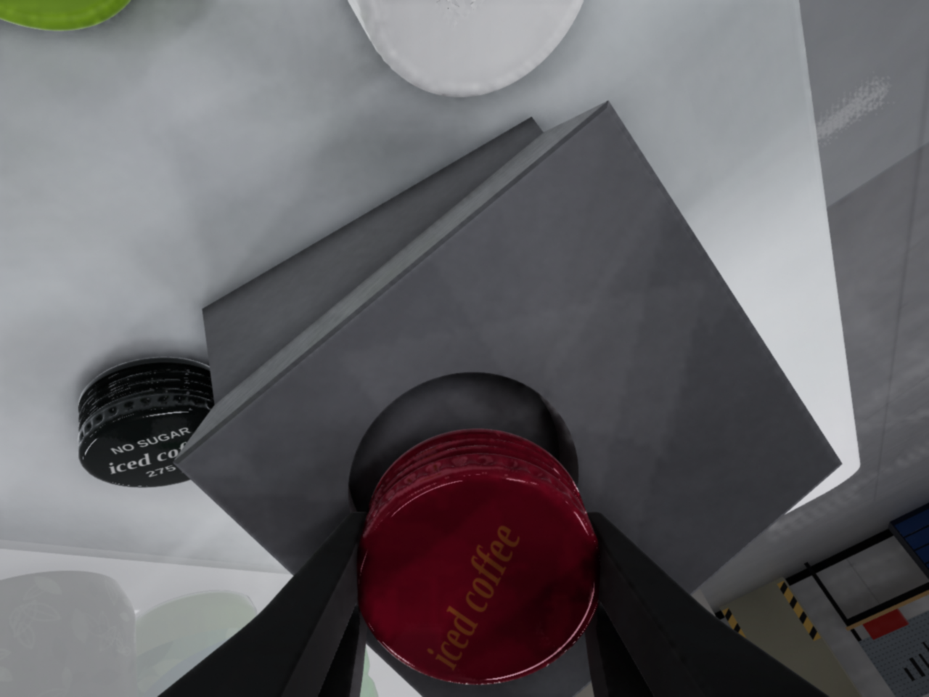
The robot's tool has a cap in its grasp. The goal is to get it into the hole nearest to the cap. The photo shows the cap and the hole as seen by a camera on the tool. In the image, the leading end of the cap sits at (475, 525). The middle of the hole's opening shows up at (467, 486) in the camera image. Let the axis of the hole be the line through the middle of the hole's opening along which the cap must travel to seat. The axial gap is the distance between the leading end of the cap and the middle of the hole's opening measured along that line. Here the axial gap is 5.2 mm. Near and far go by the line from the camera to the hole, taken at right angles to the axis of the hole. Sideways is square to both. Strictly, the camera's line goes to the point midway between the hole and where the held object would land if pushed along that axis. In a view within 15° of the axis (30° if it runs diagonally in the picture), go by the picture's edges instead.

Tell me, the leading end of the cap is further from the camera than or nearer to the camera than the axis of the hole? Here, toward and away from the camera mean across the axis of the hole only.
Further
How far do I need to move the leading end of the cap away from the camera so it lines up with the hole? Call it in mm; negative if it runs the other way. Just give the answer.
-5
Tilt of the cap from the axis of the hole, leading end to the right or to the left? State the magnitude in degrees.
Right, 11.1 degrees
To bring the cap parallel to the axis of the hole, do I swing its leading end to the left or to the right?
Left
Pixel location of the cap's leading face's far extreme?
(515, 610)
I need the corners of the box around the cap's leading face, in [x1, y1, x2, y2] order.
[368, 426, 581, 617]
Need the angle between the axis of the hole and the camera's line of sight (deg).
26.2 degrees
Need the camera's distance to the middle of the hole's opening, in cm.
11.5 cm
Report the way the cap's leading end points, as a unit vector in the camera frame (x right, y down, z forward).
[-0.01, -0.25, 0.97]
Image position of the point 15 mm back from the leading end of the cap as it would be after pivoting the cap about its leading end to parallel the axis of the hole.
(496, 571)
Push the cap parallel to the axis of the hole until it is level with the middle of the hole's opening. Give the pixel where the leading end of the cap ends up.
(469, 512)
